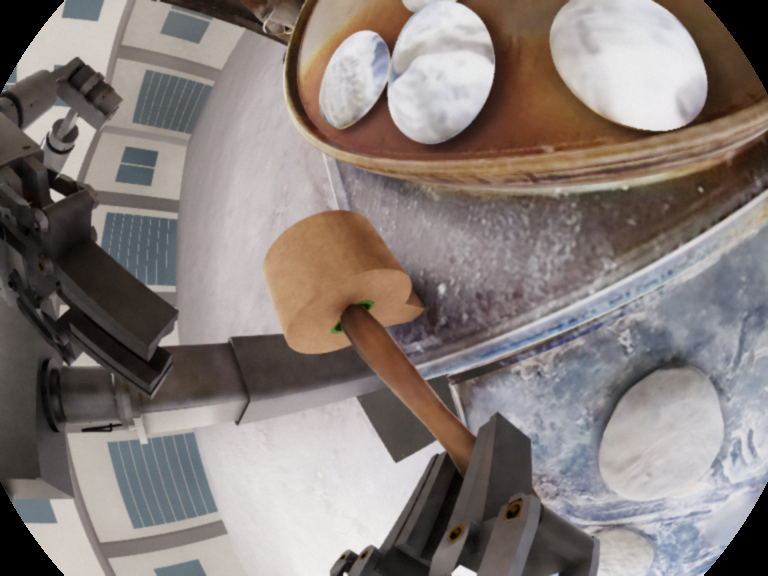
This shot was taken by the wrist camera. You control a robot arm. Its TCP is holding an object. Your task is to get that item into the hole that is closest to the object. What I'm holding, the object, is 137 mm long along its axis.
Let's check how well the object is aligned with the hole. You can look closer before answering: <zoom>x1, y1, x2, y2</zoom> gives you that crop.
<zoom>210, 200, 430, 420</zoom>
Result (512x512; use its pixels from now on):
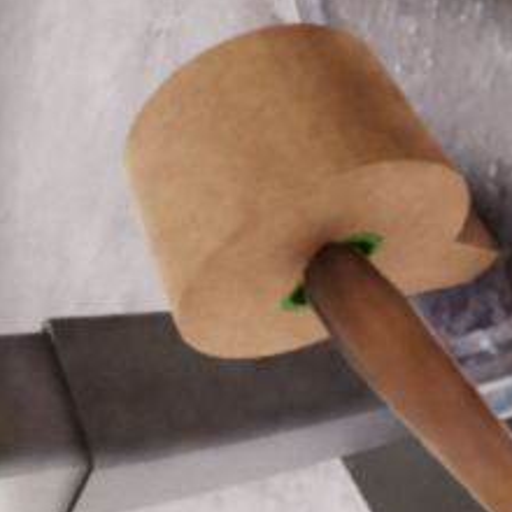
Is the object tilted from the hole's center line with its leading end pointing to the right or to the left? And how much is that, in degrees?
10° left
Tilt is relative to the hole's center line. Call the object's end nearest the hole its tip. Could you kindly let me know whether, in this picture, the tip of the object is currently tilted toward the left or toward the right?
The tip is tilted toward the left.
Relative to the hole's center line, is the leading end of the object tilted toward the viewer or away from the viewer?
toward
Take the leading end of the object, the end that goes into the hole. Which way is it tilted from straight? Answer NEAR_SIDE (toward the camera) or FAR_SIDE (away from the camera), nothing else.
NEAR_SIDE
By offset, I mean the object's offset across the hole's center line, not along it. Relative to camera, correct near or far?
Far
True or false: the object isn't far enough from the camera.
True
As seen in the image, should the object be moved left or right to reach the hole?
Right
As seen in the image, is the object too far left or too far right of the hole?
Too far left
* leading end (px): (315, 254)
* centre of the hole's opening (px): (331, 274)
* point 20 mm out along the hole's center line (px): (368, 343)
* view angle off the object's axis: 66°
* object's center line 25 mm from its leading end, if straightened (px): (366, 349)
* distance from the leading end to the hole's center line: 15 mm
